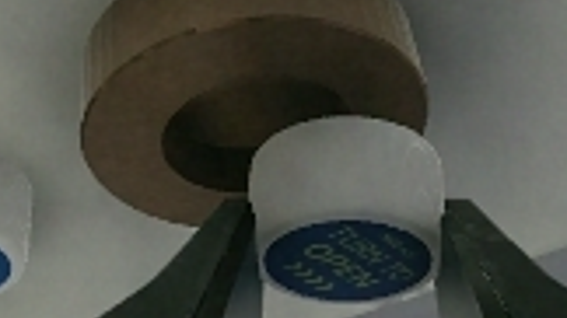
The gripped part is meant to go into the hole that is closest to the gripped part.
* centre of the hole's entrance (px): (259, 139)
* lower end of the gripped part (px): (345, 172)
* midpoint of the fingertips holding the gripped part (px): (344, 190)
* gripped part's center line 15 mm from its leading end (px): (347, 258)
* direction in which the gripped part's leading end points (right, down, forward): [0.02, -0.74, 0.67]
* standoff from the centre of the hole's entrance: 0.0067 m
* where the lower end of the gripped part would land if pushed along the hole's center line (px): (338, 138)
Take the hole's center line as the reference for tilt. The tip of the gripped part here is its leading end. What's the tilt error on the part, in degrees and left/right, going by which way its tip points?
9° right
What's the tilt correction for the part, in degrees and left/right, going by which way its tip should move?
9° left
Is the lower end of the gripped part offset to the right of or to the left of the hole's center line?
right
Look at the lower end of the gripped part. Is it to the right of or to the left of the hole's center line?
right
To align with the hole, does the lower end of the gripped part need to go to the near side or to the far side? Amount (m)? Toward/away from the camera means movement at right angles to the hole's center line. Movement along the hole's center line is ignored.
near side, 0.0036 m
